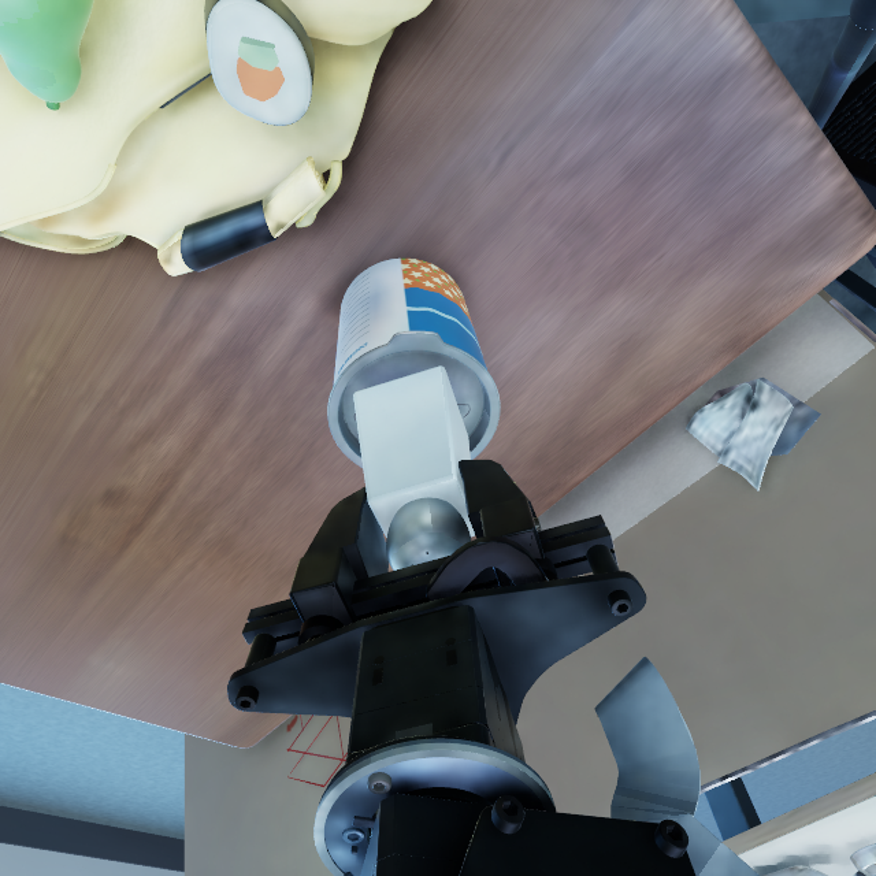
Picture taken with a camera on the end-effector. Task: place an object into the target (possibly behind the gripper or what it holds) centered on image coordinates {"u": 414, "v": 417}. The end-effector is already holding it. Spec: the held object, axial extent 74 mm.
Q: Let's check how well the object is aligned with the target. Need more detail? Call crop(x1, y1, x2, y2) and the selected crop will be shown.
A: crop(250, 210, 590, 550)
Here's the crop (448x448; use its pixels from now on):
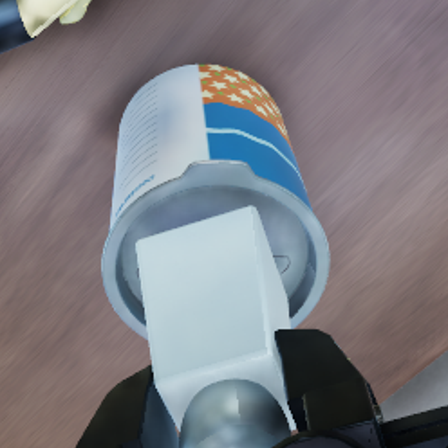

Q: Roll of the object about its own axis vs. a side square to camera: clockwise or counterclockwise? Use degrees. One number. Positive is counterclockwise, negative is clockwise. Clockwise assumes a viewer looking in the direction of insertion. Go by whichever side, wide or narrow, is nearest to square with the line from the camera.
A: 12.2

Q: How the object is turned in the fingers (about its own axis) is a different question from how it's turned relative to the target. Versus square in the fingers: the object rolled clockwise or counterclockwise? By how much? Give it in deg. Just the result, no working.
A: 0.3° counterclockwise

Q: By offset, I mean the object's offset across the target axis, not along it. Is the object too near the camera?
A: Yes

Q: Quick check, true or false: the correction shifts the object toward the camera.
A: False

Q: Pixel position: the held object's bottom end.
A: (214, 270)

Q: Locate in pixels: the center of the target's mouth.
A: (217, 273)

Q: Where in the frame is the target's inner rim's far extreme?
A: (223, 347)

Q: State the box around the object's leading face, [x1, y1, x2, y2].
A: [134, 201, 288, 331]

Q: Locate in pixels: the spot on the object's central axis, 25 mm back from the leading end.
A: (221, 326)

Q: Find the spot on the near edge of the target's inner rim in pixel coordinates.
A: (209, 186)

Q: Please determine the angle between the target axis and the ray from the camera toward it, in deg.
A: 36.8

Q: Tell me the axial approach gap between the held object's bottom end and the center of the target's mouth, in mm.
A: 2

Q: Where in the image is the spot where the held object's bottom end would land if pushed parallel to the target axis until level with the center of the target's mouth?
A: (213, 266)
